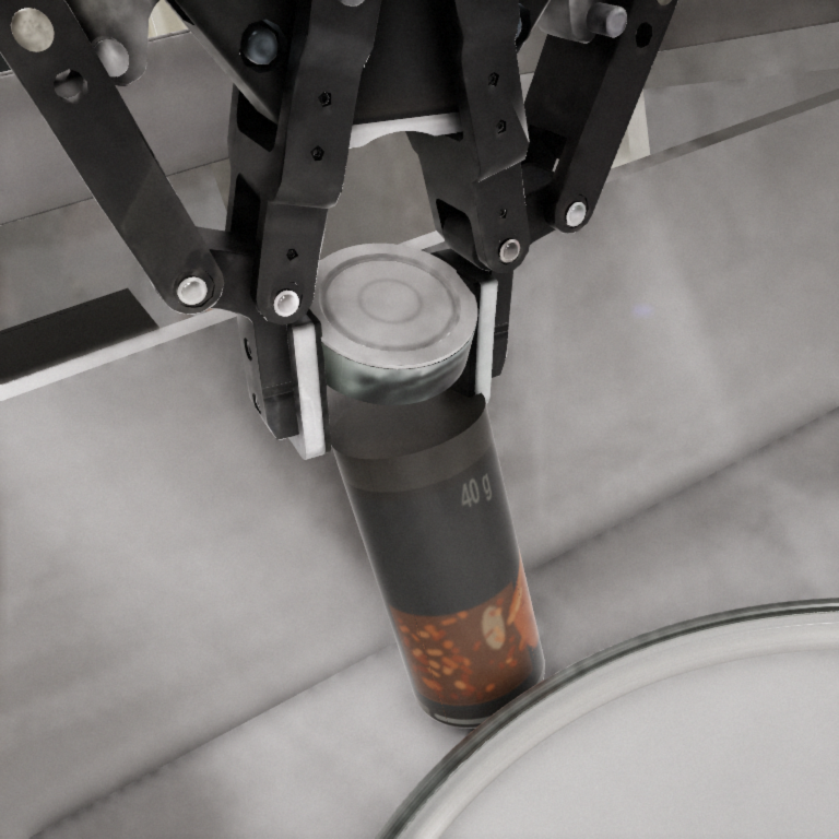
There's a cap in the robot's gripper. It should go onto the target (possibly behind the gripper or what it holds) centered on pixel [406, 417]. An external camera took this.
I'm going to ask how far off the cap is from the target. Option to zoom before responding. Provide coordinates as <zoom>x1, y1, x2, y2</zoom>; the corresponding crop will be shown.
<zoom>260, 180, 580, 500</zoom>
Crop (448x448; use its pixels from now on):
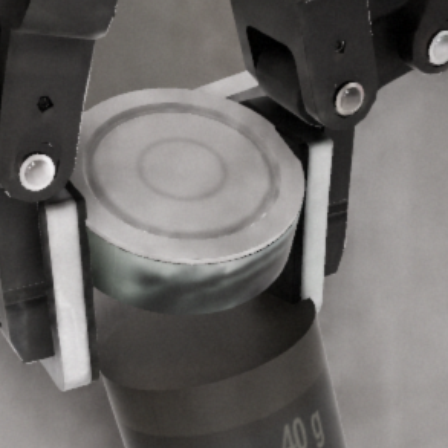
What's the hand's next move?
Tilt the cap's tail end 16.3° to the left and 29.1° away from the viewer, pivoting on its leading end. Then push it straight on.
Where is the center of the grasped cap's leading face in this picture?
(174, 223)
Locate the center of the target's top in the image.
(205, 331)
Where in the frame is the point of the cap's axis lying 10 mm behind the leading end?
(180, 180)
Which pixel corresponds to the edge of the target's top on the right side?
(313, 301)
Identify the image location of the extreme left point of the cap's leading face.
(56, 232)
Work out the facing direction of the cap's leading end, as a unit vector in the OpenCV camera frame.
[-0.13, 0.62, 0.77]
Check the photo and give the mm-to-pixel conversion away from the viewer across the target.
2.3
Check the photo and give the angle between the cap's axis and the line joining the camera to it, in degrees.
45.0
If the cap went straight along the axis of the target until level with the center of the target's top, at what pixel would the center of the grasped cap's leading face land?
(205, 332)
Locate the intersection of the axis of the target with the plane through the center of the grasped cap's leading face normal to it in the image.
(175, 223)
